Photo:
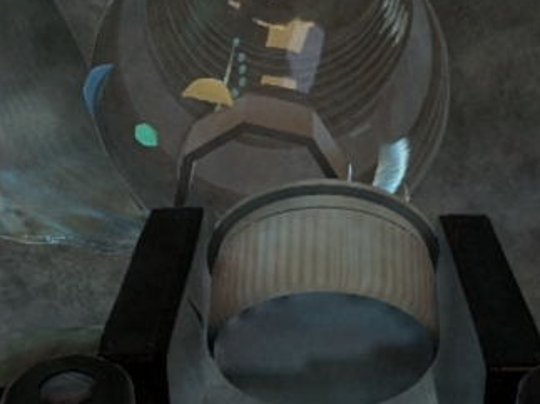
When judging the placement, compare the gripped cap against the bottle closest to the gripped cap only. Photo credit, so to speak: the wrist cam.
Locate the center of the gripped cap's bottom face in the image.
(323, 257)

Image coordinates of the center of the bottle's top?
(259, 205)

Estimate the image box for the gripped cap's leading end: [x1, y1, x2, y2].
[207, 177, 439, 323]

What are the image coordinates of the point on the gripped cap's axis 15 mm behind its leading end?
(323, 352)

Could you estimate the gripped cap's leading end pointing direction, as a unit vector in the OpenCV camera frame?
[0.00, -0.79, 0.62]

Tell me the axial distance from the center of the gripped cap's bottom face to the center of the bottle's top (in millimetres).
7.9 mm

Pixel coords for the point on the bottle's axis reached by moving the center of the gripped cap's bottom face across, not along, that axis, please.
(256, 232)

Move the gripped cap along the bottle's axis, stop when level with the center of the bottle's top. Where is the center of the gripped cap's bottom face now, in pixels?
(322, 230)

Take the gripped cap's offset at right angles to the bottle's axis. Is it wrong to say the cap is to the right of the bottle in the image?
No

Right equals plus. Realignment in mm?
-8.9 mm

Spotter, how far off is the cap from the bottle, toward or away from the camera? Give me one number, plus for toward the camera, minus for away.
-3.4 mm

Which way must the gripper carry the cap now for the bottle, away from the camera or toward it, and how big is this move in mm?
Toward the camera, 3.4 mm.

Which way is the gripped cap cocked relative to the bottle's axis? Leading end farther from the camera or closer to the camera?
Closer

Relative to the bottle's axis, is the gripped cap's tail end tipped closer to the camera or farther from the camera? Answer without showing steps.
Farther
